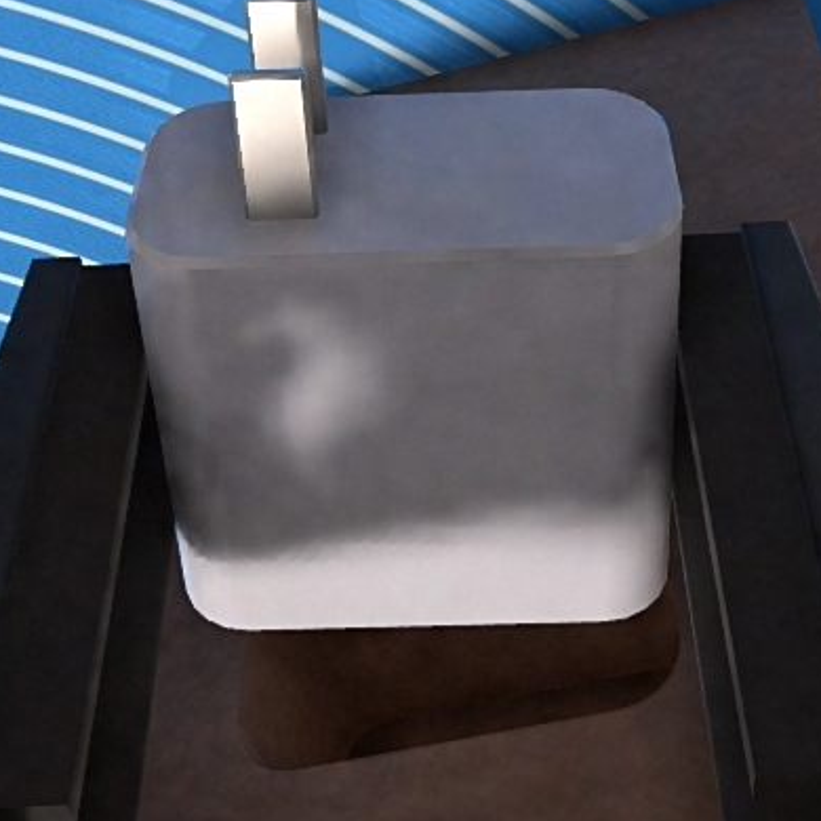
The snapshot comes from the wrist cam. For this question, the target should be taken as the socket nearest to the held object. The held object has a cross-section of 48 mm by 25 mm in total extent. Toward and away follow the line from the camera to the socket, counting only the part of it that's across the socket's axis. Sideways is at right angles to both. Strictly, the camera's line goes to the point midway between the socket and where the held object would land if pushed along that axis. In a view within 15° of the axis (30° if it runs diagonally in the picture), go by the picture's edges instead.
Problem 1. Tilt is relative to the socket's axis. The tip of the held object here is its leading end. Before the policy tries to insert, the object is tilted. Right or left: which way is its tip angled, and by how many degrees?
Left, 15 degrees
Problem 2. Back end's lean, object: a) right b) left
a
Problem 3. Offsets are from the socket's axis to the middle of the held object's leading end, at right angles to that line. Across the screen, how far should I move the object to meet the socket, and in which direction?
2 mm to the left
